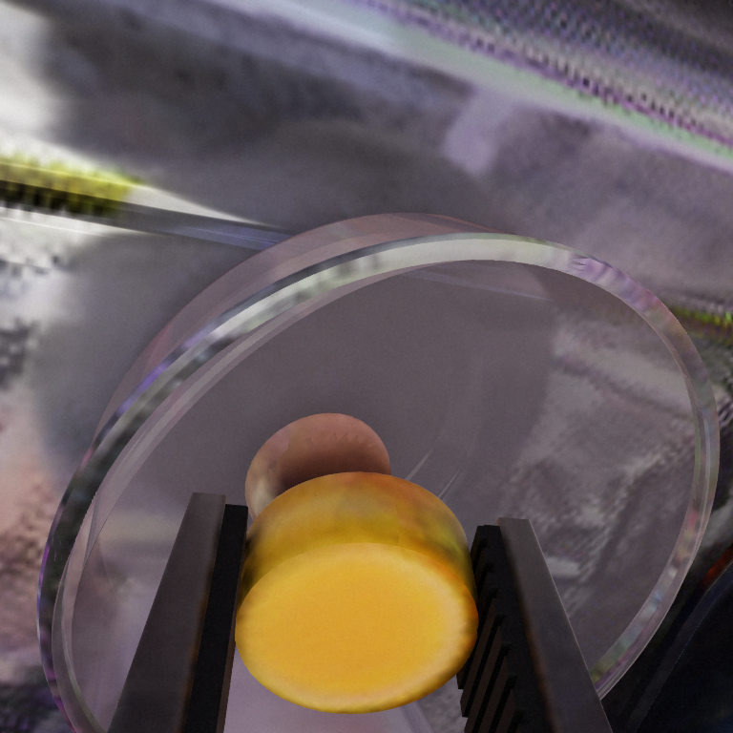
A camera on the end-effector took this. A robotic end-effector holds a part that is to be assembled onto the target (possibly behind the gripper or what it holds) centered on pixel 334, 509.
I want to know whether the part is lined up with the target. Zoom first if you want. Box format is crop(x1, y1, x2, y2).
crop(190, 380, 500, 690)
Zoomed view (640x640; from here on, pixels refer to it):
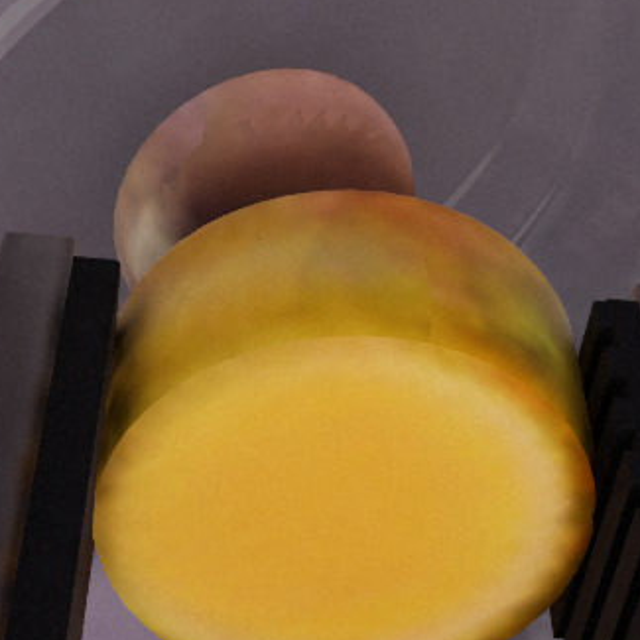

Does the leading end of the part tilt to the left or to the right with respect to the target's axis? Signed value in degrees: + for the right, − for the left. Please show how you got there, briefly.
Leading end at x=339, y=367
10 mm back along its center line: x=340, y=474
If it were straight, that would be at x=389, y=467
The difference has a component of 47.2 px to the left
At about 15.76 px/mm, that's 47.2 / 15.76 = 3.0 mm
Its rear end leans asin(3.0 / 10) = 17° that way, so its leading end points to the right
Final answer: 17

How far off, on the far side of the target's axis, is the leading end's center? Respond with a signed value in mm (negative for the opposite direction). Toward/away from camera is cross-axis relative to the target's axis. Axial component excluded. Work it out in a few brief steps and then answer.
Leading end at x=339, y=367, target at x=298, y=268
Gap along the axis ≈ 11.9 mm
Pushed straight on, it lands at x=289, y=265
Its miss has a component of 6.4 px nearer to the camera
Scale that way ≈ 10.13 px/mm
Offset = 6.4 / 10.13 = 0.6 mm
Final answer: -0.6

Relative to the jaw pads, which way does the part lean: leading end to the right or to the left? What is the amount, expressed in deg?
right, 1°

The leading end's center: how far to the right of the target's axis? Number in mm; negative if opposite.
-0.5

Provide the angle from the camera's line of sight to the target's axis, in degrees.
41°

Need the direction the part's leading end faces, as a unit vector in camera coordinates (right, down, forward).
[-0.02, -0.48, 0.88]

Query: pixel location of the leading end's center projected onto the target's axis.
x=349, y=369

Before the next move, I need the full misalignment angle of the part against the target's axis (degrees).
18°
